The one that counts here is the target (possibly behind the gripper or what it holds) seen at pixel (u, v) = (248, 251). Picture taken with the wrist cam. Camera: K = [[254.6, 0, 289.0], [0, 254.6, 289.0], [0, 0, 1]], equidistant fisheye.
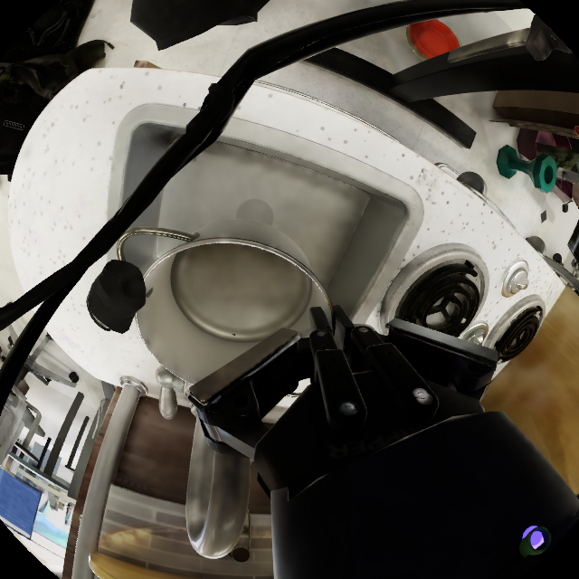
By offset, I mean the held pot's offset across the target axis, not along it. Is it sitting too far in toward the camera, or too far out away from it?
Too far out away from it
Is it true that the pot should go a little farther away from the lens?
No
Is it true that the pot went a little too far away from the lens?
Yes
